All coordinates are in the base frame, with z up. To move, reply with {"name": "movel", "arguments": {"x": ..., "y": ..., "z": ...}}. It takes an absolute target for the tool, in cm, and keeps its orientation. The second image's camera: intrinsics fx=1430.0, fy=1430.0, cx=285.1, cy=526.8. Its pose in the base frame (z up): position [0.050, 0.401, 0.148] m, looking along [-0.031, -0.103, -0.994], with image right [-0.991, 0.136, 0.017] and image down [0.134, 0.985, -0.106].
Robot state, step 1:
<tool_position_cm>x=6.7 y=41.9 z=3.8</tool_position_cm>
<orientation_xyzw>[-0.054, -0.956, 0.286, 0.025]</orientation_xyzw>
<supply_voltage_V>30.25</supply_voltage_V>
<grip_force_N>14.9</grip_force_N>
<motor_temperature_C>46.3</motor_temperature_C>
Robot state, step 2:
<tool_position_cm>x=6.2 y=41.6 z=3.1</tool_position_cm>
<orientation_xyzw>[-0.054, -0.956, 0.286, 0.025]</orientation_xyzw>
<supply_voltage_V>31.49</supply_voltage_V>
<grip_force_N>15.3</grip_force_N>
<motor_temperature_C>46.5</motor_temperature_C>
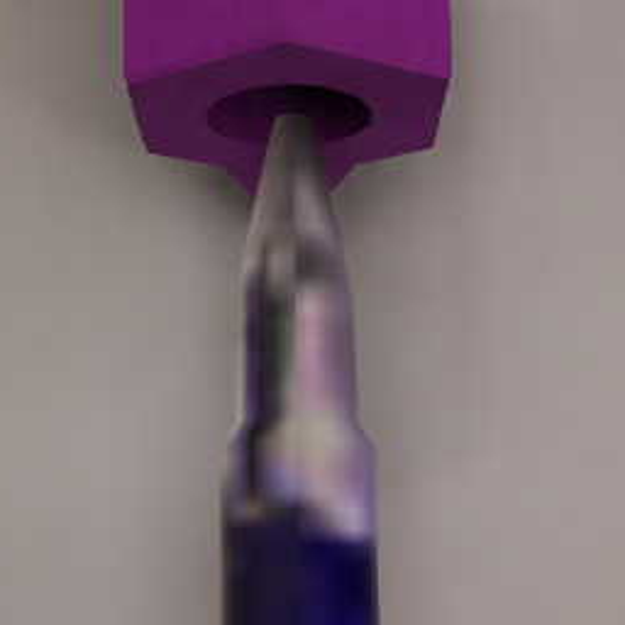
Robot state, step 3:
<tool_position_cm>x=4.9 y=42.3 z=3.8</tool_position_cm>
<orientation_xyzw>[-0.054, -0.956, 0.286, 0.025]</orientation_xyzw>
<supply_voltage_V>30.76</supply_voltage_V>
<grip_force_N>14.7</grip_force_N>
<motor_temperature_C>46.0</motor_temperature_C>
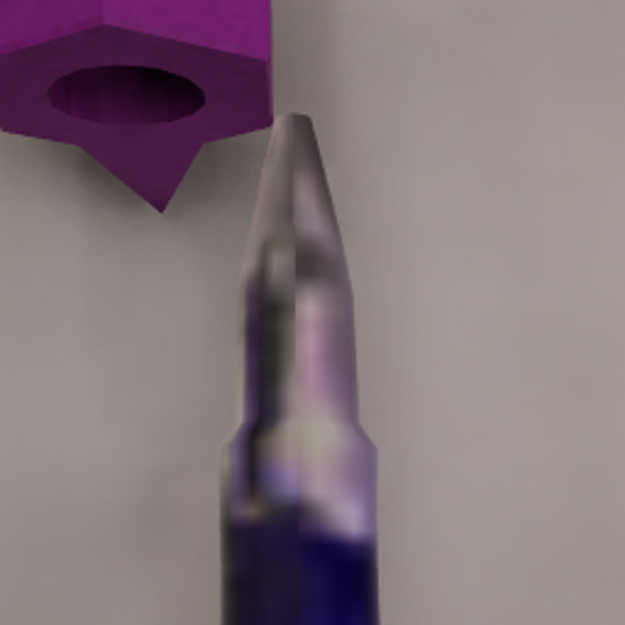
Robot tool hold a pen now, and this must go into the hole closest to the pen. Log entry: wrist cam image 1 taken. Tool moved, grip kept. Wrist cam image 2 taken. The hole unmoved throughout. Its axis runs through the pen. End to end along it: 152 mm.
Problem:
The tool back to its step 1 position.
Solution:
{"name": "movel", "arguments": {"x": 6.7, "y": 41.9, "z": 3.8}}
